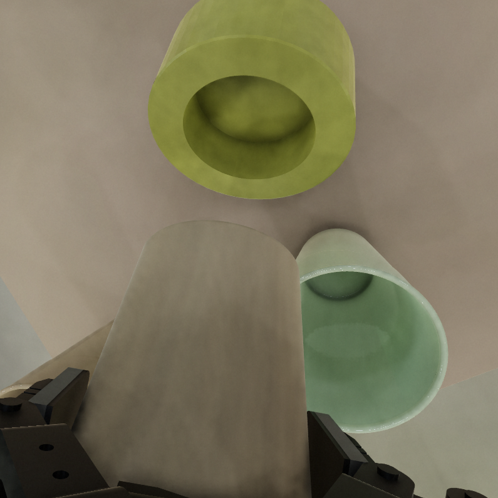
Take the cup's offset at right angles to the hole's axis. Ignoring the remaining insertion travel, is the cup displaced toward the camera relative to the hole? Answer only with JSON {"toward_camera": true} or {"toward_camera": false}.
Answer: {"toward_camera": true}
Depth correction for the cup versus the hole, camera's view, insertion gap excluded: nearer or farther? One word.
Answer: farther
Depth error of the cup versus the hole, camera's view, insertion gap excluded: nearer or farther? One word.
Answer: nearer
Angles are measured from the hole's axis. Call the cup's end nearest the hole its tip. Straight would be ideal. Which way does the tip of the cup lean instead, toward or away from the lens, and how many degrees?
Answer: Away from the lens, 2°
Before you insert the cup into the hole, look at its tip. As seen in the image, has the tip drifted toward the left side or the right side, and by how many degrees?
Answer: The left side, 2 degrees
